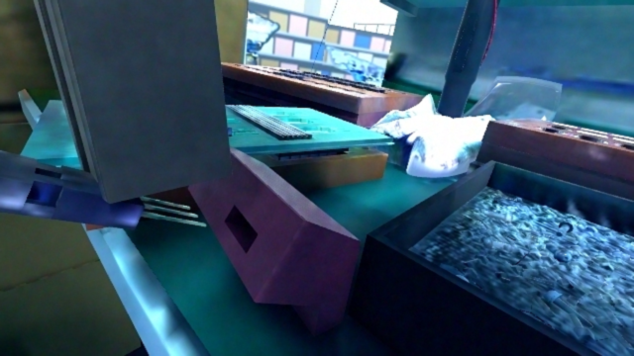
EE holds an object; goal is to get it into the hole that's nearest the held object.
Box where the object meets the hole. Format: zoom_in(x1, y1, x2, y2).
zoom_in(0, 6, 350, 356)
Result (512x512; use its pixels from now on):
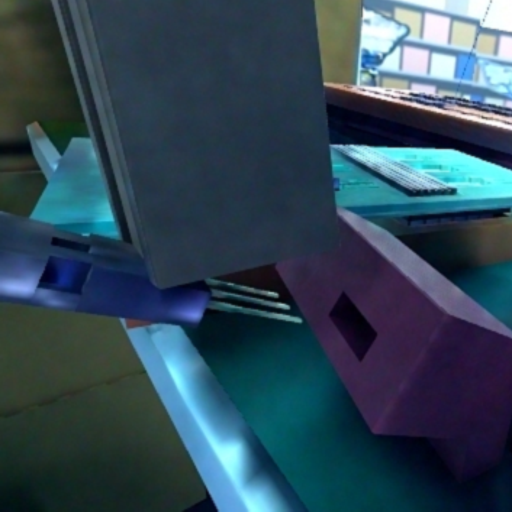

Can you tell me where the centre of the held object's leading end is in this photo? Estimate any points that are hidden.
x=288, y=307

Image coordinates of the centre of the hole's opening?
x=351, y=324

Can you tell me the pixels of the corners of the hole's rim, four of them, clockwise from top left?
x=343, y=290, x=378, y=334, x=360, y=362, x=328, y=315

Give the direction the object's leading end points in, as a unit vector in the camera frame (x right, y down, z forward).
[0.64, 0.28, 0.71]

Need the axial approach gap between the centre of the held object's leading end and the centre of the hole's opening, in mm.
13.0 mm

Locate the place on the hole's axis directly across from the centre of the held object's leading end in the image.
x=288, y=306

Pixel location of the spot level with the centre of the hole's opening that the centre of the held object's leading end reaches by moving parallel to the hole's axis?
x=351, y=325

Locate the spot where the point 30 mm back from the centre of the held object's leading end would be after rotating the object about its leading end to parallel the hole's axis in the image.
x=53, y=241

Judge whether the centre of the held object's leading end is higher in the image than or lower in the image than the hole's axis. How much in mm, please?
lower, 0.2 mm

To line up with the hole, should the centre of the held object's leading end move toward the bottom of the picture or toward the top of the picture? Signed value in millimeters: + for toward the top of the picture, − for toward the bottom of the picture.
0.2

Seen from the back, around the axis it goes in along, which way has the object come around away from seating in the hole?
Counterclockwise

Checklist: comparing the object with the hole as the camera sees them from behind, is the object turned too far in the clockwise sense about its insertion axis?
No
